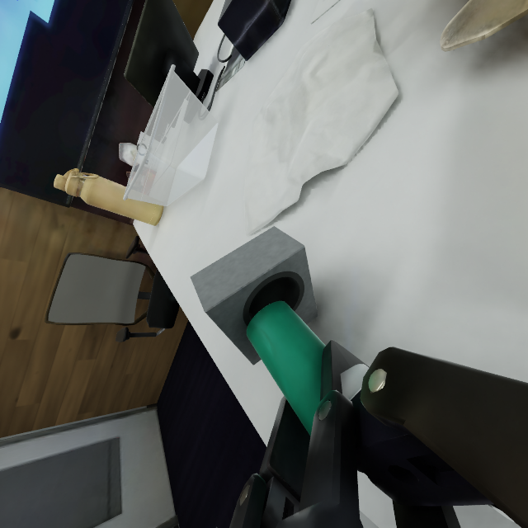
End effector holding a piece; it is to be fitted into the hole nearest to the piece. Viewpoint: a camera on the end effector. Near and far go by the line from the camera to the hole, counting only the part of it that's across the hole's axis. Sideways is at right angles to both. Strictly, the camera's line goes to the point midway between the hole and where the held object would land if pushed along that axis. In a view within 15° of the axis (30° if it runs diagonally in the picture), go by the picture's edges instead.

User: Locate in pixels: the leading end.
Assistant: (267, 319)
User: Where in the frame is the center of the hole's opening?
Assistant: (276, 302)
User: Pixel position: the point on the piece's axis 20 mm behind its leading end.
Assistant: (288, 346)
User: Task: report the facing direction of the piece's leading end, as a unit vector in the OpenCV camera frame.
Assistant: [-0.55, -0.55, 0.62]
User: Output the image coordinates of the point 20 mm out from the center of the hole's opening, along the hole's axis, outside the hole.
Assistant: (296, 326)
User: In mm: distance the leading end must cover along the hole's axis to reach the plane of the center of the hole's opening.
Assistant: 2 mm
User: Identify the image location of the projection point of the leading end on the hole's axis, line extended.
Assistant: (278, 305)
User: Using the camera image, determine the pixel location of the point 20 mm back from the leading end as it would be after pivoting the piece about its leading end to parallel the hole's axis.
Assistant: (287, 345)
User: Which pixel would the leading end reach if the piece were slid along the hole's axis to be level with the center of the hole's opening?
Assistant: (265, 317)
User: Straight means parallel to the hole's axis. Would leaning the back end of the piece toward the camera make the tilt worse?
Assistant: No
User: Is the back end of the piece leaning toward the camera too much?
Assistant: No
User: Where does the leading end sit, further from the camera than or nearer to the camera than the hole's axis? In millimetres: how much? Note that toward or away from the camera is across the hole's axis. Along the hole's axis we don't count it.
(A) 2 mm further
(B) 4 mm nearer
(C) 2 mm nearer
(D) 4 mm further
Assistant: D
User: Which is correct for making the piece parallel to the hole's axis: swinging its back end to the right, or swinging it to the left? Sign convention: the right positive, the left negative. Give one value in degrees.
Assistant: -1
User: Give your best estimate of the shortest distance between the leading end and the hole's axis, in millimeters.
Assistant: 11 mm
